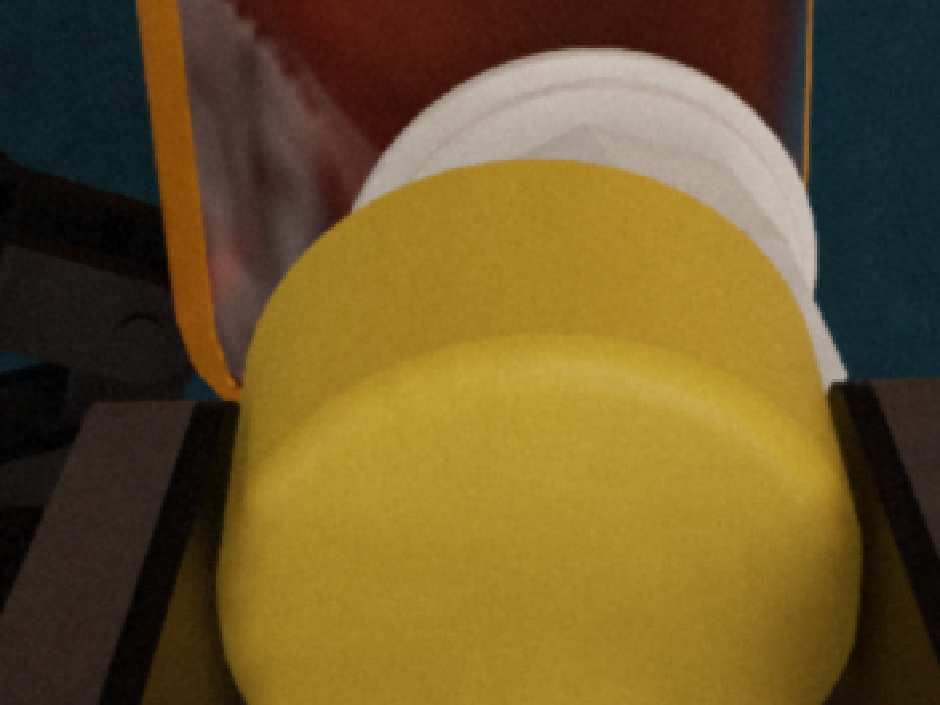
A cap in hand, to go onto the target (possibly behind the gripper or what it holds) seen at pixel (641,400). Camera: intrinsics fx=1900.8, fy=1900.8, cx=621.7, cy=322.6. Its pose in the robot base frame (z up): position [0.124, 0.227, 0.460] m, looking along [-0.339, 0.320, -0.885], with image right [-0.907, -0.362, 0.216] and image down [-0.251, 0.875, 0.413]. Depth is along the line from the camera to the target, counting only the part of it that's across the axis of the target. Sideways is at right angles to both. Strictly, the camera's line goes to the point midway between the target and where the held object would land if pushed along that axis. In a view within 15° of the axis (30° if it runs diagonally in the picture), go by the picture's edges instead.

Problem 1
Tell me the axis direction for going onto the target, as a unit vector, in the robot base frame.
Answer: [0.00, 0.00, -1.00]

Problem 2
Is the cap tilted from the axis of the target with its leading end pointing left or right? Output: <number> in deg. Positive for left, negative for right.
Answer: -10

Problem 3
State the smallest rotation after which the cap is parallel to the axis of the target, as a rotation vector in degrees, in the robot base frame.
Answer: [10, -5, 0]

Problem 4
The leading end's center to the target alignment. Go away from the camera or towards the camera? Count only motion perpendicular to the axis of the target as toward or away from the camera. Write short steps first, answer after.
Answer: Leading end at (532, 411), target at (641, 400)
Gap along the axis ≈ 7.9 mm
Pushed straight on, it lands at (509, 349)
Its miss has a component of 100.9 px towards the camera
Scale that way ≈ 14.99 px/mm
Offset = 100.9 / 14.99 = 6.7 mm
Final answer: away

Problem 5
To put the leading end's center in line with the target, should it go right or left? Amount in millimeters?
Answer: right, 5.8 mm

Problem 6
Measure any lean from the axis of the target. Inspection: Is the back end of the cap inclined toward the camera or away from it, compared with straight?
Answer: The back end is inclined 4° away from the camera.

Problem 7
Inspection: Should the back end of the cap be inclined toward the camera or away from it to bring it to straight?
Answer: The back end should be inclined 4° toward the camera.

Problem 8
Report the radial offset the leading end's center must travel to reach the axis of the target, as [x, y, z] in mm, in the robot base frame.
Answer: [-8.8, 1.0, 0.0]

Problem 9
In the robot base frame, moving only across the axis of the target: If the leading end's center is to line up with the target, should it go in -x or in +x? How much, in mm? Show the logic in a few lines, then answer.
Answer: Move right ≈ 5.8 mm, along [-0.74, -0.68, 0.00]
Move away from the camera ≈ 6.7 mm, along [-0.68, 0.74, 0.00]
x: 5.8 × -0.74 + 6.7 × -0.68 = -8.8 mm
Final answer: -x, 8.8 mm
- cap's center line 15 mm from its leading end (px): (543, 594)
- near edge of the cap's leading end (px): (419, 176)
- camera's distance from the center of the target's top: 11.3 cm
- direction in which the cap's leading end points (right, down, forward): [-0.07, -0.54, 0.84]
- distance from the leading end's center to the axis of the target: 8.9 mm
